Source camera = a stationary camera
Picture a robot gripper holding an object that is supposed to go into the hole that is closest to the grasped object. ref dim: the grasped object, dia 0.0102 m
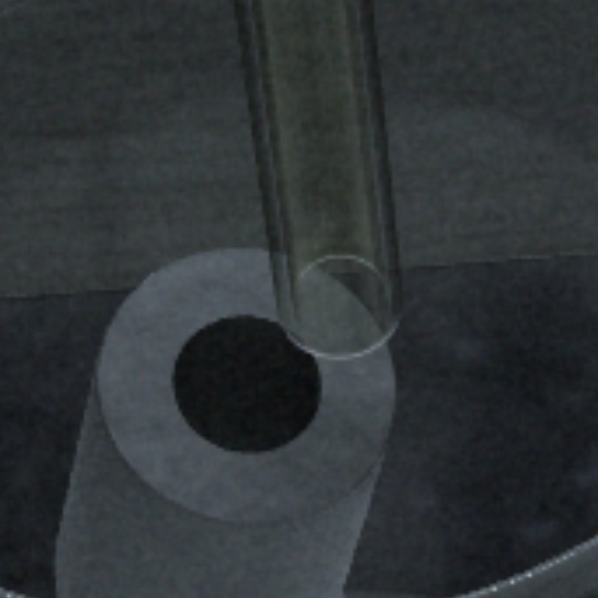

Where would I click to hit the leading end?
[340, 302]
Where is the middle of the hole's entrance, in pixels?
[247, 384]
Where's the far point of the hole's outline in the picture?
[265, 318]
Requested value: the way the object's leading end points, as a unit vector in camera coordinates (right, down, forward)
[0.04, 0.44, 0.90]
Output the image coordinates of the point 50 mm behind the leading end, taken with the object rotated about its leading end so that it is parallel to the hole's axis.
[417, 31]
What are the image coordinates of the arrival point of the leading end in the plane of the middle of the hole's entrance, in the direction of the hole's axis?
[327, 346]
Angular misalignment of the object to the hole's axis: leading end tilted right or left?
right
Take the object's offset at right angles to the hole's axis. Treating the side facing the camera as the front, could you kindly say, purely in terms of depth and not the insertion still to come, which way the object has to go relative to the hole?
Toward the front
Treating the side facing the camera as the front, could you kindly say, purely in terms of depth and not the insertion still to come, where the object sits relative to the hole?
Behind it
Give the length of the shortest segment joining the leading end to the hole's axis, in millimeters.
7 mm
